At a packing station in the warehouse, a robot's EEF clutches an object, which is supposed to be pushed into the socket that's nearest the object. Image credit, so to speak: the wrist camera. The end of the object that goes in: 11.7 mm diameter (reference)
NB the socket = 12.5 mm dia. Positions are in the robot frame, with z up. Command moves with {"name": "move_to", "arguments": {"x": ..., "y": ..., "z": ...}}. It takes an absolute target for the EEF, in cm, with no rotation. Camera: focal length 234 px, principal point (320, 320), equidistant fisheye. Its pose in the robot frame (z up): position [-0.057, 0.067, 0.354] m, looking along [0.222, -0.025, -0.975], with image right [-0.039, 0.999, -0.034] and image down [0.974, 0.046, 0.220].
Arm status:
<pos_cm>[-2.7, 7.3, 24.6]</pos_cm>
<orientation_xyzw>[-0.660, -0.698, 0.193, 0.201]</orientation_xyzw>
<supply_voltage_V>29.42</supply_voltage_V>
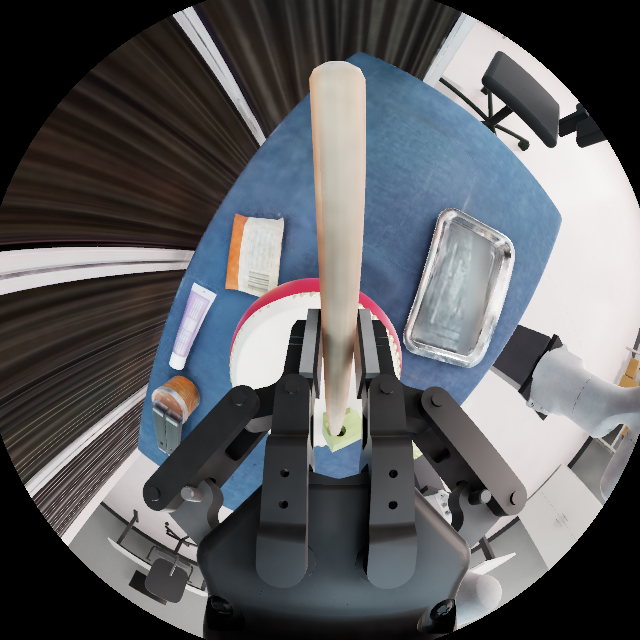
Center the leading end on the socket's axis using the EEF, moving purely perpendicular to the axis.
{"name": "move_to", "arguments": {"x": -2.8, "y": 7.7, "z": 24.4}}
